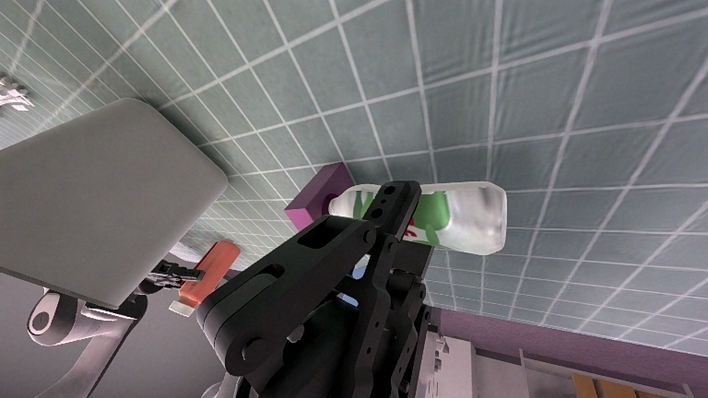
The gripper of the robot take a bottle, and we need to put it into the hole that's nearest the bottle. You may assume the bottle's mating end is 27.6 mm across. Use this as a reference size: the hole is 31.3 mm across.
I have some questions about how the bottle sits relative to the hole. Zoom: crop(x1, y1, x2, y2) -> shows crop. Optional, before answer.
crop(300, 130, 450, 280)
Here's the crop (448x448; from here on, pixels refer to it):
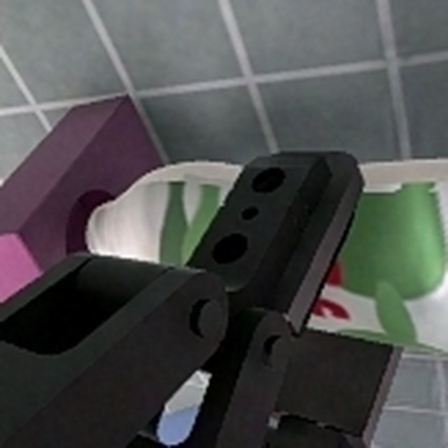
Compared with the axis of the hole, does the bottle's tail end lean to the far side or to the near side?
Near side
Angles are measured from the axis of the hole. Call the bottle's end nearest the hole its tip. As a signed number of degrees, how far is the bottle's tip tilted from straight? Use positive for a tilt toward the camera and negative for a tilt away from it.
-8°
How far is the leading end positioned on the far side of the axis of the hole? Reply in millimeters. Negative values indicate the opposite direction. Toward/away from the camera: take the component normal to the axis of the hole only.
0.4
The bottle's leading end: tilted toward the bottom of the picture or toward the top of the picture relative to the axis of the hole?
Up
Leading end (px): [106, 233]
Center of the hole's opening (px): [101, 243]
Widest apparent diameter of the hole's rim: 110 px
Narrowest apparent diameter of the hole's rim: 67 px
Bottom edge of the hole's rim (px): [105, 298]
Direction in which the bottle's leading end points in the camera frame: [-0.77, -0.02, 0.64]
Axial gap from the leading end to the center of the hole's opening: 1.7 mm
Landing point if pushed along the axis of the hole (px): [101, 233]
